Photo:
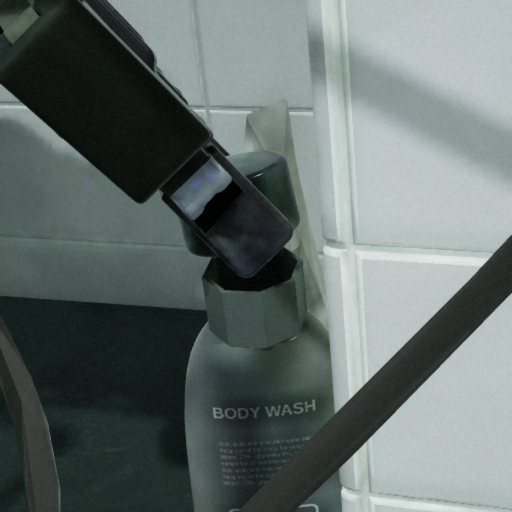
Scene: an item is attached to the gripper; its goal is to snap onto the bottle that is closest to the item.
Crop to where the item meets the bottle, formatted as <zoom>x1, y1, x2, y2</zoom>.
<zoom>100, 120, 320, 340</zoom>
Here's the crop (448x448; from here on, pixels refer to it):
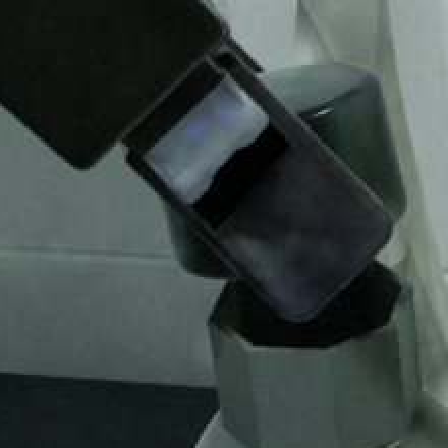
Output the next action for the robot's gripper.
Swing the item's upper end 7° to the right and 11° nearer to the camera, pivoting on its bottom. Move the item 2 mm to the right and 9 mm nearer to the camera. Then slide it straight on.
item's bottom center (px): (292, 240)
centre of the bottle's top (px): (309, 300)
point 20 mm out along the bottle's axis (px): (296, 184)
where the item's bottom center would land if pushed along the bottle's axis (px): (296, 271)
